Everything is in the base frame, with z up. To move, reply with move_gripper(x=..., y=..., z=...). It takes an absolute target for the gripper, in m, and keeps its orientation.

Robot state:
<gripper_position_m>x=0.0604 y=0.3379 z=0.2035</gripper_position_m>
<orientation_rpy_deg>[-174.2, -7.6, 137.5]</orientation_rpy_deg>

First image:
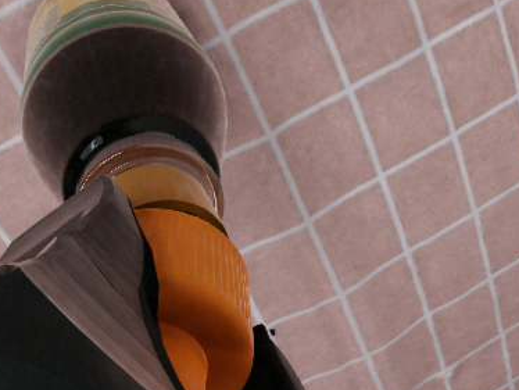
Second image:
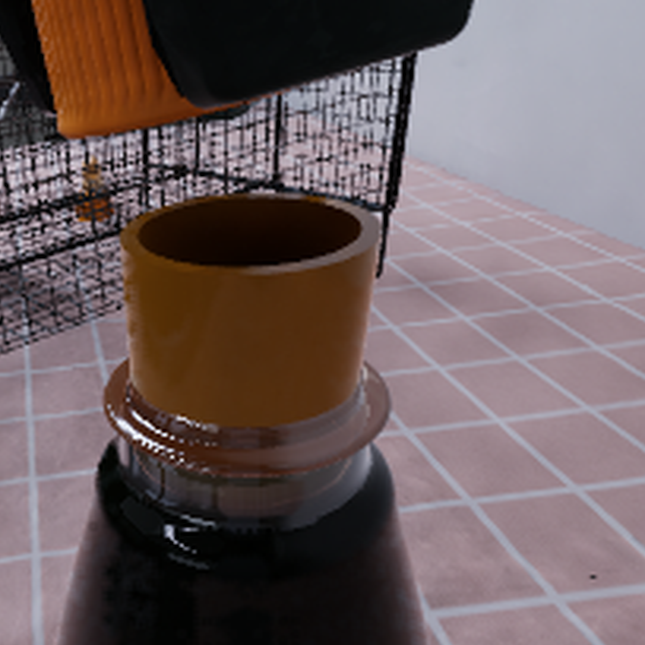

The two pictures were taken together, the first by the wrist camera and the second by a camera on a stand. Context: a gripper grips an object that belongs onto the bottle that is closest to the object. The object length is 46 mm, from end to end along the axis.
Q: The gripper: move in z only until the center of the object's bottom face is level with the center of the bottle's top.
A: move_gripper(x=0.0604, y=0.3379, z=0.1912)
